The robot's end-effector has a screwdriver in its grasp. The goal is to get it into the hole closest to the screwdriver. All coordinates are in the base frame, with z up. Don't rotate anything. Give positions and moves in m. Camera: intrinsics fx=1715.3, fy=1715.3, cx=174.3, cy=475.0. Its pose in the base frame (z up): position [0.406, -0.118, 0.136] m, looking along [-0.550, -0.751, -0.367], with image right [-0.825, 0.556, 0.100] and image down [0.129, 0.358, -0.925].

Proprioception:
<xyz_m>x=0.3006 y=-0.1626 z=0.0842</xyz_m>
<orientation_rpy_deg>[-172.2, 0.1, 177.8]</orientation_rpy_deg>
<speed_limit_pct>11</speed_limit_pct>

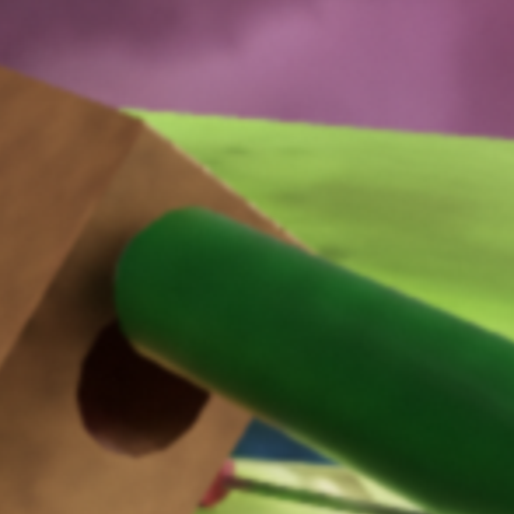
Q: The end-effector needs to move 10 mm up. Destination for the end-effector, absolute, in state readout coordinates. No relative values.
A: x=0.3006 y=-0.1626 z=0.0942
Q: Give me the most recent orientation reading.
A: [-172.2, 0.1, 177.8]
